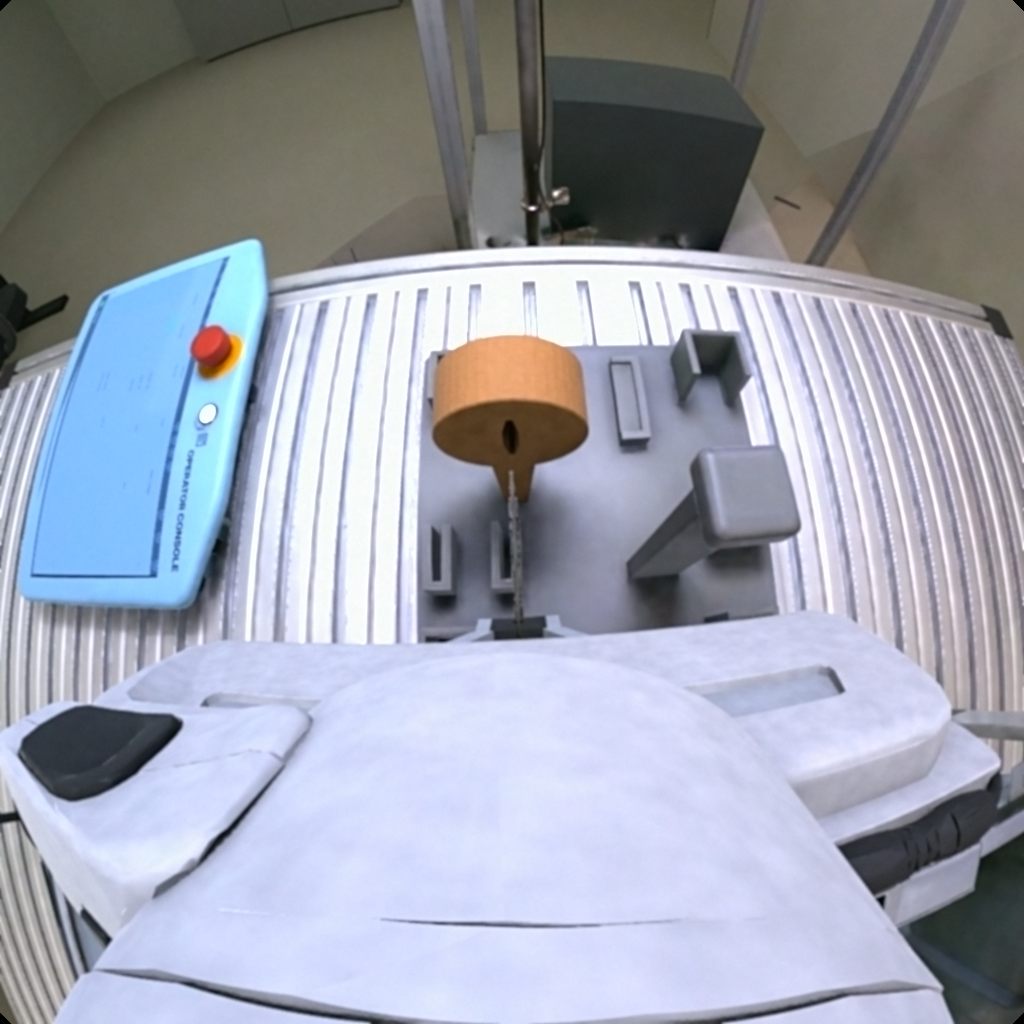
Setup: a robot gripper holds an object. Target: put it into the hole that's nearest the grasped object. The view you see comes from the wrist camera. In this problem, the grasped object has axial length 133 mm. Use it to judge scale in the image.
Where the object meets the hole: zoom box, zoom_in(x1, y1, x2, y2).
zoom_in(400, 370, 670, 640)
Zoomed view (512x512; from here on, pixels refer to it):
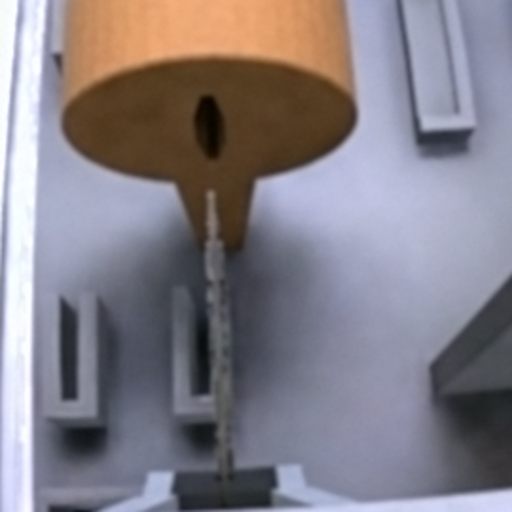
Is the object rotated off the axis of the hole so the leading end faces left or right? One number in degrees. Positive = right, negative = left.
-1
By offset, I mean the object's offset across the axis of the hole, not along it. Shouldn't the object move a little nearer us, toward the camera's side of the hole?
Yes
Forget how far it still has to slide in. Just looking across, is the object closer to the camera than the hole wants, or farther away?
farther away
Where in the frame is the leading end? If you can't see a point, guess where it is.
(213, 215)
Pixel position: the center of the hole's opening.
(209, 130)
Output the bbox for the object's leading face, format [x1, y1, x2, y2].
[208, 191, 218, 236]
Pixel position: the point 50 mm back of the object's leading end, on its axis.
(226, 439)
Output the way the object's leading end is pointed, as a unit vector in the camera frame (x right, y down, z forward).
[-0.05, -0.96, 0.29]
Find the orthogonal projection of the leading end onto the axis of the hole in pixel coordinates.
(211, 191)
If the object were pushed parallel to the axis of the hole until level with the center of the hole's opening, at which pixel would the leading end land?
(211, 157)
